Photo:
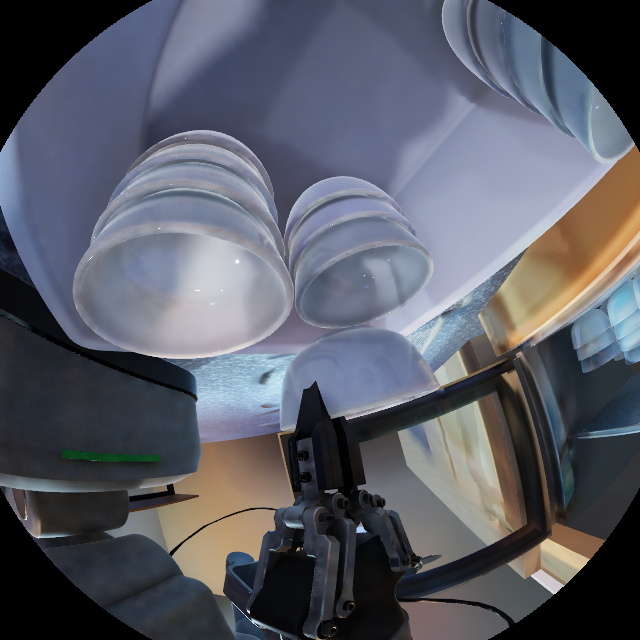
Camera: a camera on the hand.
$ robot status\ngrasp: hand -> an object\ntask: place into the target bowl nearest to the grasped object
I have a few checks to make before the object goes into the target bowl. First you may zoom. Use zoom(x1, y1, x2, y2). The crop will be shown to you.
zoom(180, 180, 540, 540)
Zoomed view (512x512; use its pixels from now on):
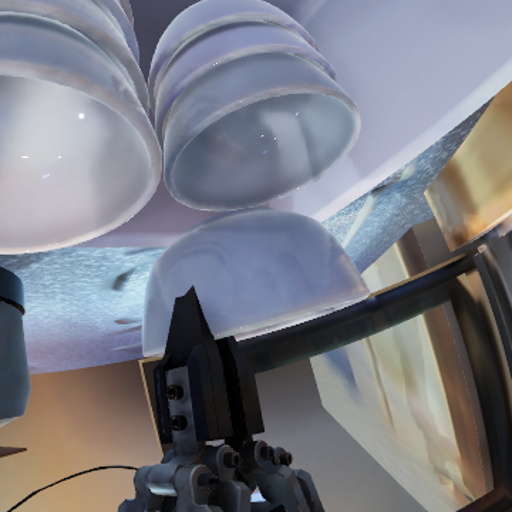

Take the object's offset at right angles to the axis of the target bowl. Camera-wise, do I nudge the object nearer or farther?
nearer

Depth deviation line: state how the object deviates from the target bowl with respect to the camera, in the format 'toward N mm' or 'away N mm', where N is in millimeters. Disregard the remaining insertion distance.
away 6 mm

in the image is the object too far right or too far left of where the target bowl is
too far left
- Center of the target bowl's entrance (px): (268, 161)
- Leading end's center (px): (231, 230)
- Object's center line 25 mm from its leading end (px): (243, 275)
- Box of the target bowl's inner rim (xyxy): [172, 93, 355, 208]

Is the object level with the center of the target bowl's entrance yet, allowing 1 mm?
No
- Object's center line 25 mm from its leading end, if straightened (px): (244, 275)
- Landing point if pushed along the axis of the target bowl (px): (217, 184)
